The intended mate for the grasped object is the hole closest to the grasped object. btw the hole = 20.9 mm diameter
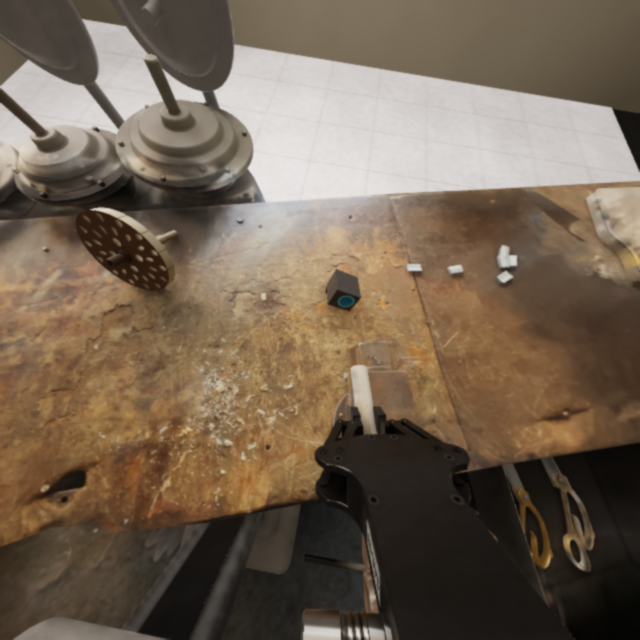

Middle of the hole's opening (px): (346, 301)
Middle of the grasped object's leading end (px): (358, 367)
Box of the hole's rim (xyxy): [339, 296, 352, 306]
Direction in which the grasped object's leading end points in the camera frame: [-0.01, -0.83, 0.55]
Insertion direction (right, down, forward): [0.01, -0.78, 0.62]
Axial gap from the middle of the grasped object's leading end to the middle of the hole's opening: 115.8 mm
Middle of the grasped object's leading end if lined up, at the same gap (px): (353, 372)
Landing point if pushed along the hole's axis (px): (349, 295)
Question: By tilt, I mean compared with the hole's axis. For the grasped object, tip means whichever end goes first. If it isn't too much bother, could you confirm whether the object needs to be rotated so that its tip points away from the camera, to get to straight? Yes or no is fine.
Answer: Yes
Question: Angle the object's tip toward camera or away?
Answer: away
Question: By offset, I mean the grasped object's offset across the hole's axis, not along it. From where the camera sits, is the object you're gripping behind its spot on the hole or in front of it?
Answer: In front
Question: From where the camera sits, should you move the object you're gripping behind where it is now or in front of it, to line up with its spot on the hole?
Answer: Behind
